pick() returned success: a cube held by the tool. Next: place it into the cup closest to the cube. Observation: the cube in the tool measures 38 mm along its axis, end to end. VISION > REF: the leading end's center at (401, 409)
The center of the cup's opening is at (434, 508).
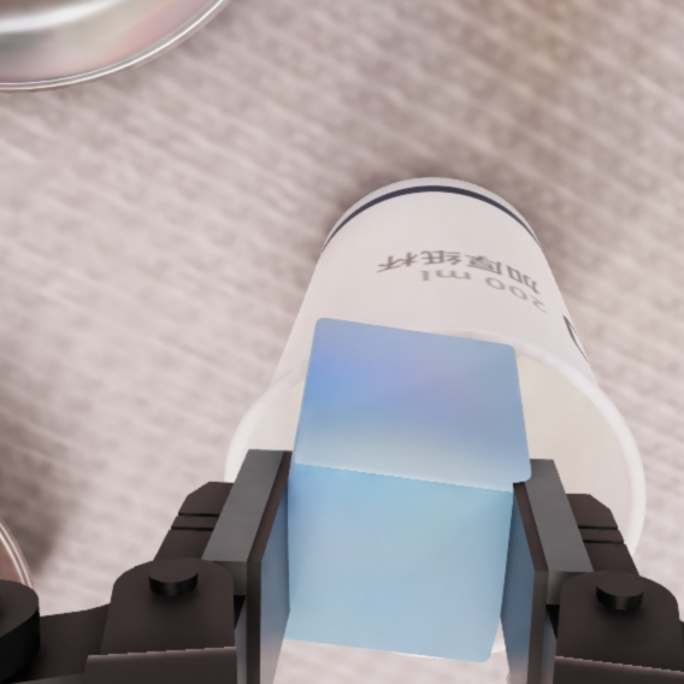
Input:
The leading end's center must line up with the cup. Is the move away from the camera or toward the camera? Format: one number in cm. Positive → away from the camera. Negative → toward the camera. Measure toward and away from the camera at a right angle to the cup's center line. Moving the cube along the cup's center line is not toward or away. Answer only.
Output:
2.4
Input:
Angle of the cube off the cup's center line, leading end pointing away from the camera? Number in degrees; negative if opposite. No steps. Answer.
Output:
0
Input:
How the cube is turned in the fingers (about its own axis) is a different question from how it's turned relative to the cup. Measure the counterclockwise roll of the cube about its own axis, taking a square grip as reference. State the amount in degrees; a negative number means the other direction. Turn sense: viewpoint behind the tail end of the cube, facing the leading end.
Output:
-7
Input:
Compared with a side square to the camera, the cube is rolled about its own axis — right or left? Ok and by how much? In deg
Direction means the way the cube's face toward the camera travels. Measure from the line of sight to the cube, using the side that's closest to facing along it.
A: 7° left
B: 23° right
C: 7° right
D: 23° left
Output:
C
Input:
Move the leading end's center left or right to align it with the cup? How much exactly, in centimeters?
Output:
right, 0.6 cm
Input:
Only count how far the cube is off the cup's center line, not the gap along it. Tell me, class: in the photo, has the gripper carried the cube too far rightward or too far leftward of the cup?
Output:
It has carried it too far leftward.
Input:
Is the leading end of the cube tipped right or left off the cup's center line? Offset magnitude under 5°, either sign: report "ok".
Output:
ok
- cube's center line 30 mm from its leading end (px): (397, 530)
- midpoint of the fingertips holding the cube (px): (398, 536)
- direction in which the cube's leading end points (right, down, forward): [-0.01, -0.48, 0.88]
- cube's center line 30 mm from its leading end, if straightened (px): (400, 530)
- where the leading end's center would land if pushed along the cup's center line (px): (401, 398)
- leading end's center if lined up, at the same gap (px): (435, 520)
